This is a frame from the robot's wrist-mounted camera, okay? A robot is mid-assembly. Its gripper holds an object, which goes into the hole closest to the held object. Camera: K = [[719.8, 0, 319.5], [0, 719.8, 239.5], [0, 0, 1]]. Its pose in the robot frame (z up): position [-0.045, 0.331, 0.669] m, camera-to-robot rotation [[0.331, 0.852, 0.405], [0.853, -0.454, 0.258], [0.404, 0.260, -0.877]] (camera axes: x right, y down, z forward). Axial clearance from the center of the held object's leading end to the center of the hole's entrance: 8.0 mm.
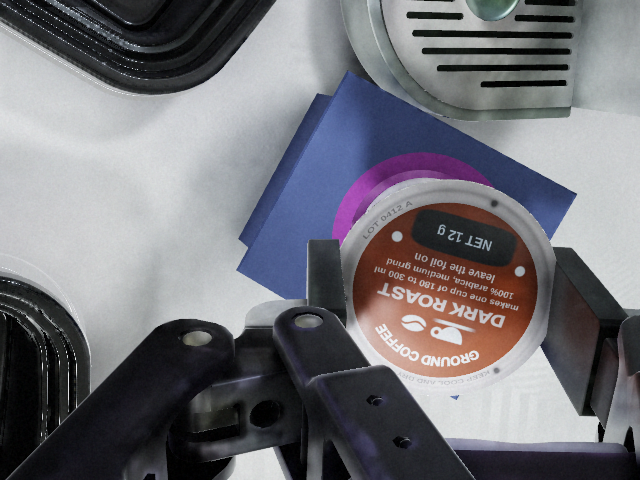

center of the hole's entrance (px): (420, 241)
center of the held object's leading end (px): (422, 242)
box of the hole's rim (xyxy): [349, 169, 494, 313]
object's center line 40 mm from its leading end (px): (441, 286)
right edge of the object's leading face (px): (488, 240)
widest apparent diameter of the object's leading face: 133 px
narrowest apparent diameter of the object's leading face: 126 px
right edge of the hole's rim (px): (494, 241)
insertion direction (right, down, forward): [0.14, 0.01, 0.99]
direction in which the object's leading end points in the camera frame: [0.03, -0.25, 0.97]
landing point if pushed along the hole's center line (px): (422, 242)
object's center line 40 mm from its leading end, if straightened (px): (422, 241)
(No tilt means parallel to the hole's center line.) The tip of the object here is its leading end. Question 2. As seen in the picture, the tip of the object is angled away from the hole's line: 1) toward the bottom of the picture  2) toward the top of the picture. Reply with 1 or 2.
2
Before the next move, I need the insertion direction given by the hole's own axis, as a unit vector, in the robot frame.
[0.45, 0.37, -0.81]
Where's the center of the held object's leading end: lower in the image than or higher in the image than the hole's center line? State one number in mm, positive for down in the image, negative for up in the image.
0
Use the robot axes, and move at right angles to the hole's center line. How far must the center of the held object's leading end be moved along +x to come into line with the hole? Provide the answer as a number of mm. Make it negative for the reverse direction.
0
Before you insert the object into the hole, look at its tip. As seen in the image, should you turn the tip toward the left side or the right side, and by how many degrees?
The right side, 6 degrees
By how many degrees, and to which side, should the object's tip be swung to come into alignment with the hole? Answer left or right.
6 degrees, right
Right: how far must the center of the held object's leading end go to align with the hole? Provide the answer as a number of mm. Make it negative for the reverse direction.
0
